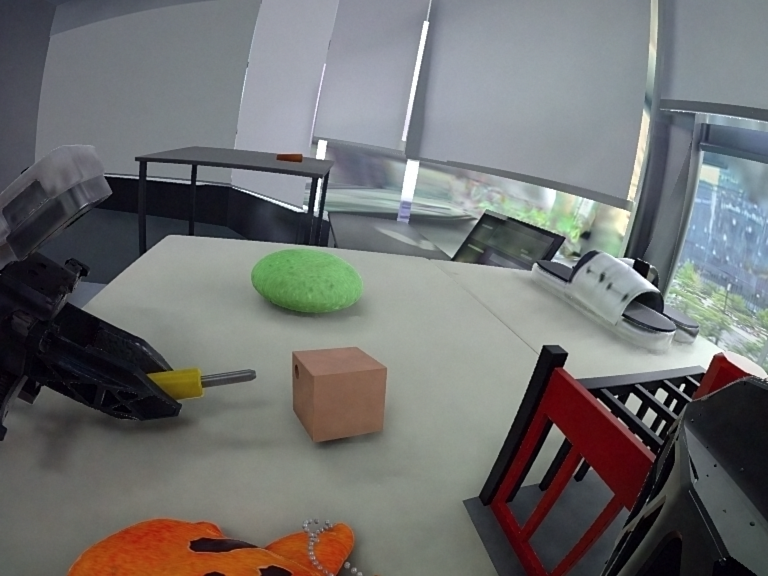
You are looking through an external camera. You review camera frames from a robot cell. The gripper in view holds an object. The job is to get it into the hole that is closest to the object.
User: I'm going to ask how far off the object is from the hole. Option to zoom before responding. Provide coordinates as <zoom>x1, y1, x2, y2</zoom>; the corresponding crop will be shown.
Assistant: <zoom>190, 290, 330, 430</zoom>
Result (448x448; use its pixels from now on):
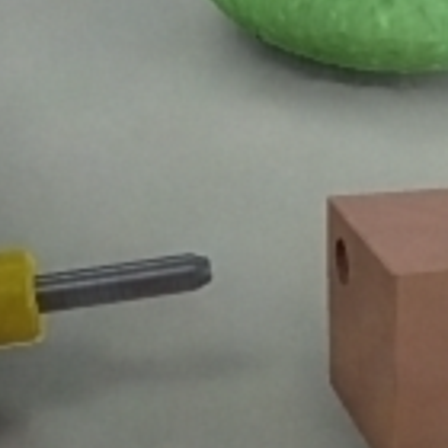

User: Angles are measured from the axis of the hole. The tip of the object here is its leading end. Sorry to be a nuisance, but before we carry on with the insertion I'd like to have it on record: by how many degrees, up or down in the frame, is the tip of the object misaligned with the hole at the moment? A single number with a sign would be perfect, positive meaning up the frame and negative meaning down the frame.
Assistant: +5°

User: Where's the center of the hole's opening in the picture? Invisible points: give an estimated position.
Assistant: (341, 262)

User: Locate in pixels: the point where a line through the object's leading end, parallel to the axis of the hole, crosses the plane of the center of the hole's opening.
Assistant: (341, 259)

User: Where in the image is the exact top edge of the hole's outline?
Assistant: (339, 237)

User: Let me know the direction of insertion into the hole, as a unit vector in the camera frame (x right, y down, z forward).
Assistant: [0.88, -0.01, 0.48]

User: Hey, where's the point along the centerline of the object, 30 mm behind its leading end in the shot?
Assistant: (24, 296)

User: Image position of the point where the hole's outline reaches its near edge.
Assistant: (348, 261)

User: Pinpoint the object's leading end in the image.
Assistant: (211, 269)
